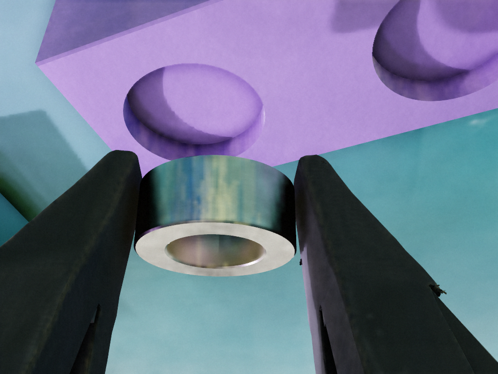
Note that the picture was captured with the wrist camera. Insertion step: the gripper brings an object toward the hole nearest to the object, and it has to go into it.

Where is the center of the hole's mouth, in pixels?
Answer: (194, 118)
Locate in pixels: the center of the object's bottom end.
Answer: (217, 192)
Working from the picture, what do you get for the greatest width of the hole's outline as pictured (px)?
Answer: 142
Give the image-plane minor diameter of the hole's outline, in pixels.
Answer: 101
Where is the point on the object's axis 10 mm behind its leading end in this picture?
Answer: (215, 250)
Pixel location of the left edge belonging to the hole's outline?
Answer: (123, 115)
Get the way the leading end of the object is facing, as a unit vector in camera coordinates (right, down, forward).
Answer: [0.01, -0.90, 0.44]
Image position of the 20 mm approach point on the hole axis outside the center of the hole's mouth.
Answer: (190, 194)
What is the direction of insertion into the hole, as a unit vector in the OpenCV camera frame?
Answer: [-0.02, -0.79, 0.61]
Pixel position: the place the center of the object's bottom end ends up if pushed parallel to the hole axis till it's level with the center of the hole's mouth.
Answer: (219, 75)
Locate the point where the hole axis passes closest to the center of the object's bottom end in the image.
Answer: (188, 232)
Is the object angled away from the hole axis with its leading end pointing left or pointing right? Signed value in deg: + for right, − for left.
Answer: 0
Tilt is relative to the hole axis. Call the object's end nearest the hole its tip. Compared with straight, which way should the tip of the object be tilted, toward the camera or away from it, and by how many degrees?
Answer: Away from the camera, 12°
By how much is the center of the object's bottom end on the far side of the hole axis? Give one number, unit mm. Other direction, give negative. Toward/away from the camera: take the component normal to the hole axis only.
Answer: -12.2
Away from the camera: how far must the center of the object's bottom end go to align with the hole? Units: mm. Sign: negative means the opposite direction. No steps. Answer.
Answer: 12.2
